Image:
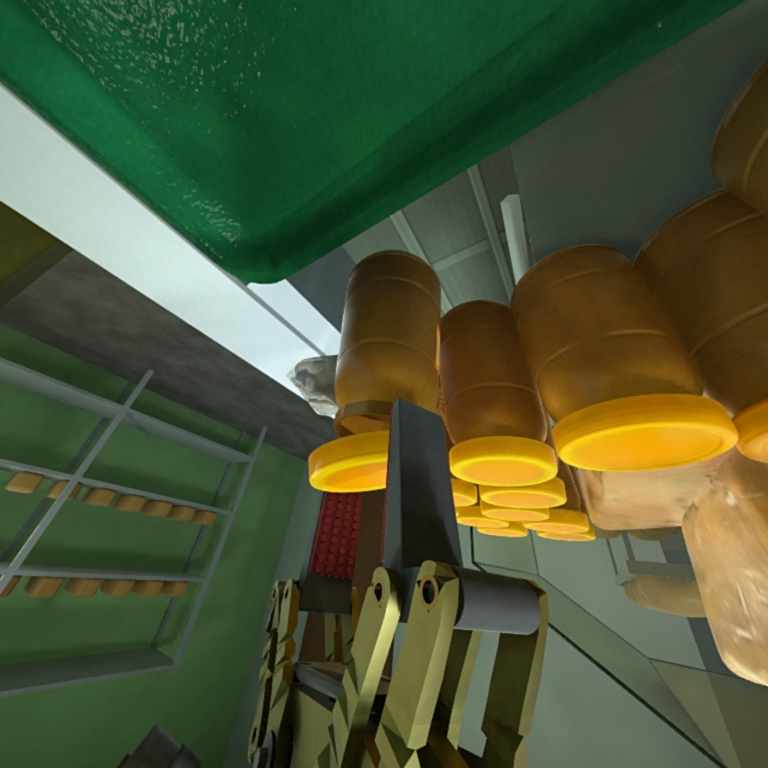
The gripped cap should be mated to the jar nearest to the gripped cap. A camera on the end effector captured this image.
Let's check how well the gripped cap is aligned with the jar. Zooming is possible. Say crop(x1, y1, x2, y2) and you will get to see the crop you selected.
crop(260, 320, 500, 560)
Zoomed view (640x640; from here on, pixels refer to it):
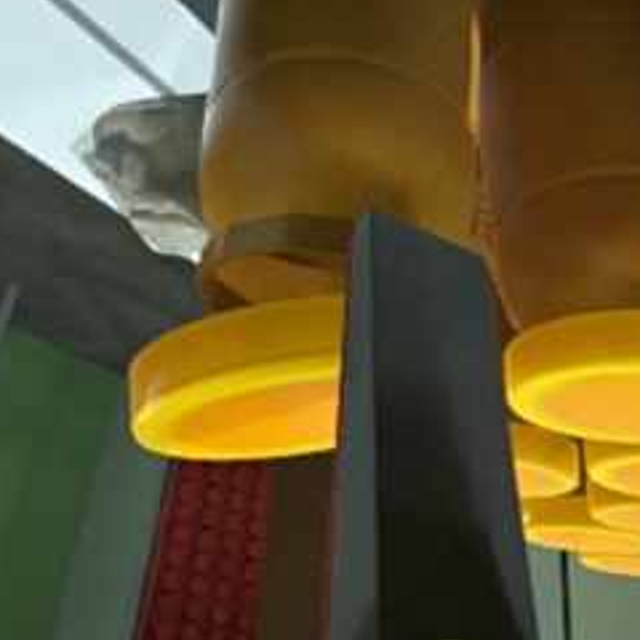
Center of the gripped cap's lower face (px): (296, 359)
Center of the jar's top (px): (324, 309)
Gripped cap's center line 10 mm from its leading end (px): (302, 415)
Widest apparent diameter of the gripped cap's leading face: 327 px
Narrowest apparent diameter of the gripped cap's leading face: 102 px
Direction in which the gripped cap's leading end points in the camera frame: [-0.14, -0.84, 0.52]
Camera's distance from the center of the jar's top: 15.1 cm
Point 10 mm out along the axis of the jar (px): (318, 358)
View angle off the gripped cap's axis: 73°
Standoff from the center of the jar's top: 12.7 mm
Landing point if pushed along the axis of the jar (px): (305, 295)
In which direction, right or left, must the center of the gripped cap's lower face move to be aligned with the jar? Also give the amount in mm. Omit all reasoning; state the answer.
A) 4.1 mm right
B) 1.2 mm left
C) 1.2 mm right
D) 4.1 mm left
A
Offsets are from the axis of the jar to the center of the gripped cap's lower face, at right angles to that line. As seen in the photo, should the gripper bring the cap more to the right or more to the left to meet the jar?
It should bring it more to the right.
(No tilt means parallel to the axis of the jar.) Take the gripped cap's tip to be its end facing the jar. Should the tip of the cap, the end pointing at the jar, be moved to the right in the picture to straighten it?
Yes
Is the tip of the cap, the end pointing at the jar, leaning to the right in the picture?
No
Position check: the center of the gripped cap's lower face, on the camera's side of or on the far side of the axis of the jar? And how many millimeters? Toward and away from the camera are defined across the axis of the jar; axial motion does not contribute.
Camera's side, 5.4 mm
